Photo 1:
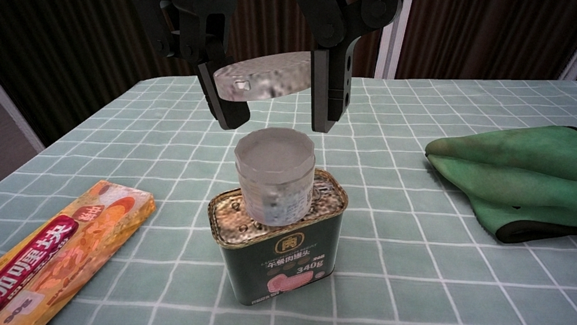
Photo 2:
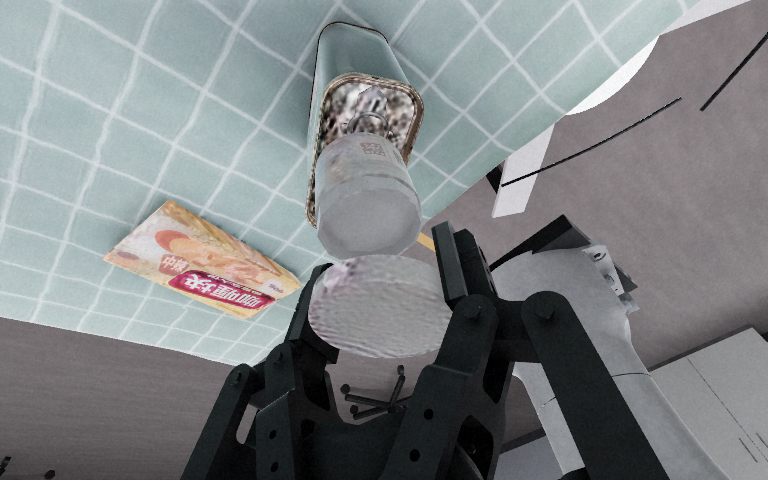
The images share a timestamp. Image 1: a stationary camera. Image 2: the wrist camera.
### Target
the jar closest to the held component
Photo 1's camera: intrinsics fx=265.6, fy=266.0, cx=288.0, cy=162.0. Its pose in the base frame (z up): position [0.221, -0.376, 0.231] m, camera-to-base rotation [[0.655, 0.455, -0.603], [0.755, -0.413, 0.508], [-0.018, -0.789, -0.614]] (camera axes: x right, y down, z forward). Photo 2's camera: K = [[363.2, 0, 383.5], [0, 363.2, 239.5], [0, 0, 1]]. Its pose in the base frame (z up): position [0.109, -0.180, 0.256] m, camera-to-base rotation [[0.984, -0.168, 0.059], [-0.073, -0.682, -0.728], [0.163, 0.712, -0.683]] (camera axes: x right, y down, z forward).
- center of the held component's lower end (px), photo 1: [271, 84]
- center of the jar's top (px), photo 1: [274, 147]
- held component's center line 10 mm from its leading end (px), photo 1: [267, 64]
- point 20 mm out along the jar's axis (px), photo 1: [273, 117]
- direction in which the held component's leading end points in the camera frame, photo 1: [0.16, 0.86, 0.48]
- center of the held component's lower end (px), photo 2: [384, 300]
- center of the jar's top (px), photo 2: [371, 229]
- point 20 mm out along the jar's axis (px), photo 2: [378, 263]
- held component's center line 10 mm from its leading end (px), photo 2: [383, 323]
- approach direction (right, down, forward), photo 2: [-0.16, -0.71, 0.68]
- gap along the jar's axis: 39.0 mm
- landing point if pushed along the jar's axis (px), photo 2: [370, 229]
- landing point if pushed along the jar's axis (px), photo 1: [275, 146]
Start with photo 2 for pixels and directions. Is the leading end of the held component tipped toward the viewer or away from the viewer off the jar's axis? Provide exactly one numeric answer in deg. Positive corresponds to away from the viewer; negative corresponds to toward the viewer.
0
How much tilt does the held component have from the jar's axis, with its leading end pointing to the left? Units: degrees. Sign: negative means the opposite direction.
-12
